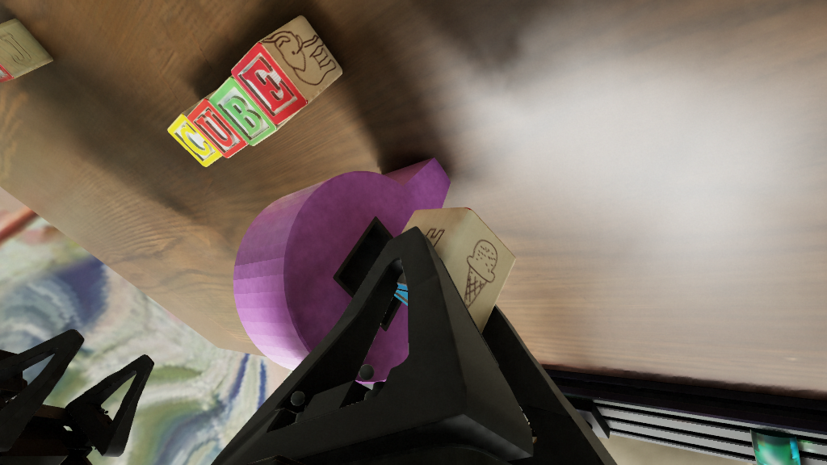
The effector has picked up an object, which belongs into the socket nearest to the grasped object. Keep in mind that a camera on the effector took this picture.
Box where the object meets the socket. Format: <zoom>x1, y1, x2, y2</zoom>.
<zoom>230, 120, 510, 400</zoom>
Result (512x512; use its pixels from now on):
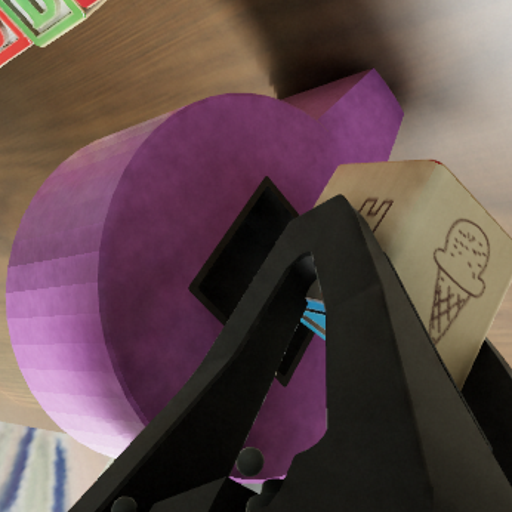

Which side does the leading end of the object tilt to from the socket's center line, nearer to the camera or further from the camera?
further

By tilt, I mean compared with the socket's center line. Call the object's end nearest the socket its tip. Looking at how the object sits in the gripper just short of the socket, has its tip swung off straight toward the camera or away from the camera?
Its tip has swung 10.2° away from the camera.

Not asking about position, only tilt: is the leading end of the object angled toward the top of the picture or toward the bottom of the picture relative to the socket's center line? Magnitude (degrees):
up, 8.3°

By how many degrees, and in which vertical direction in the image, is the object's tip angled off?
8.3° up

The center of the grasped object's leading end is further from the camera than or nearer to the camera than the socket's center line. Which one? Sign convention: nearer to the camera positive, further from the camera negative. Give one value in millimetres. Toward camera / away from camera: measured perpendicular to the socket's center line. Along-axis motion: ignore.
1.4

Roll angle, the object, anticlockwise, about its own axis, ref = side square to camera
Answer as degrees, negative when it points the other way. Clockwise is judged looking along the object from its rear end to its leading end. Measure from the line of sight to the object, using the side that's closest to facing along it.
-27.6

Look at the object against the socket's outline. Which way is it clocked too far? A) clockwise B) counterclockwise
B

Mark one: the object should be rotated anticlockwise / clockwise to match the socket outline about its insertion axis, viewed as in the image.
clockwise

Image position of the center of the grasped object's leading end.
[346, 266]

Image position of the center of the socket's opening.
[275, 280]

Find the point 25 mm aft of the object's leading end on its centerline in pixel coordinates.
[433, 277]

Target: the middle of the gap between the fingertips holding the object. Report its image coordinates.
[376, 263]

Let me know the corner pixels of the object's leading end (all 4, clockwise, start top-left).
[335, 163], [420, 246], [357, 366], [258, 290]

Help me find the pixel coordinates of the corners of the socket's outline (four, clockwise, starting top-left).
[267, 185], [340, 273], [284, 377], [197, 287]

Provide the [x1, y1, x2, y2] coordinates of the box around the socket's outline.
[197, 185, 340, 377]

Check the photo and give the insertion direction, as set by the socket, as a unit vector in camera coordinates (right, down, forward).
[-0.73, 0.13, 0.67]

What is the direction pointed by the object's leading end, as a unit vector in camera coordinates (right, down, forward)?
[-0.60, -0.01, 0.80]

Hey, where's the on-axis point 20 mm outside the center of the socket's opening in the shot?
[340, 273]

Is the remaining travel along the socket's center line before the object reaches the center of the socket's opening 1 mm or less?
no

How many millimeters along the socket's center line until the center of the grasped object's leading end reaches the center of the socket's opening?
23.2 mm

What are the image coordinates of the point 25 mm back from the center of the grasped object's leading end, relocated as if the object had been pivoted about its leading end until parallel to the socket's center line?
[447, 255]

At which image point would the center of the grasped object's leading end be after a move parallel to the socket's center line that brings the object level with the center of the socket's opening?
[270, 274]

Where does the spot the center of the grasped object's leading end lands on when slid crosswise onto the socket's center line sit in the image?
[351, 272]
